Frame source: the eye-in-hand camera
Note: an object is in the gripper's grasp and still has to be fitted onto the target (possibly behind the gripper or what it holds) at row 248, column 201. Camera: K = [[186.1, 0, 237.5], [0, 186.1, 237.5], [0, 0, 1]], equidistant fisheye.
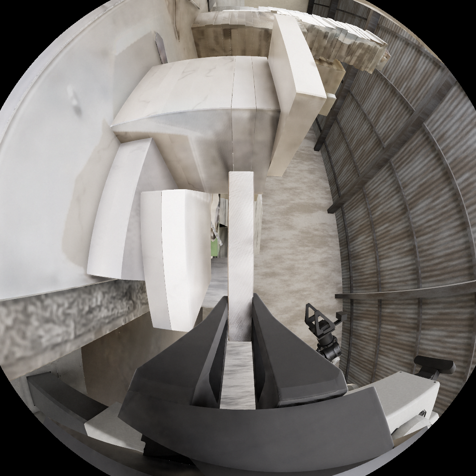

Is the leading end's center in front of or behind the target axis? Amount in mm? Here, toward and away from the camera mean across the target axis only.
Unclear from this view: somewhere between 14.0 mm in front and 4.0 mm behind. A closer look or another angle would help.

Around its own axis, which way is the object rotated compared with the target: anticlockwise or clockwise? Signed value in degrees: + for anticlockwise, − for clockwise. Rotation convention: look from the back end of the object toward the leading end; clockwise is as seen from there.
-9.5

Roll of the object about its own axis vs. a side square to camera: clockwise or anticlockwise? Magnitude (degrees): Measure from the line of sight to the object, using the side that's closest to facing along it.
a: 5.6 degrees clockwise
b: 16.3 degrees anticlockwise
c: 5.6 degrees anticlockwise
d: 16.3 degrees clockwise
c

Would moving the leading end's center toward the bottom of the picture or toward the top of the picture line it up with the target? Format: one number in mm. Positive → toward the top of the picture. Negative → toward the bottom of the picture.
2.8

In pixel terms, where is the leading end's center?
(232, 252)

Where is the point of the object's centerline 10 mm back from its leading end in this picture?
(245, 252)

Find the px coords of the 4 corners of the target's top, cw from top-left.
(182, 184), (210, 193), (211, 278), (192, 333)

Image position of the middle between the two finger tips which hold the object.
(239, 301)

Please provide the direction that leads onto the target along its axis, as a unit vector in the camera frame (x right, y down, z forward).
[-1.00, -0.02, 0.01]

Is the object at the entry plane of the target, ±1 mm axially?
no

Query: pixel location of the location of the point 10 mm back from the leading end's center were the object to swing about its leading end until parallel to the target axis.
(245, 252)

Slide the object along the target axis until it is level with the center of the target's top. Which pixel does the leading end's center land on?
(199, 251)

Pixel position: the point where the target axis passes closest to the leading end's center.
(232, 249)
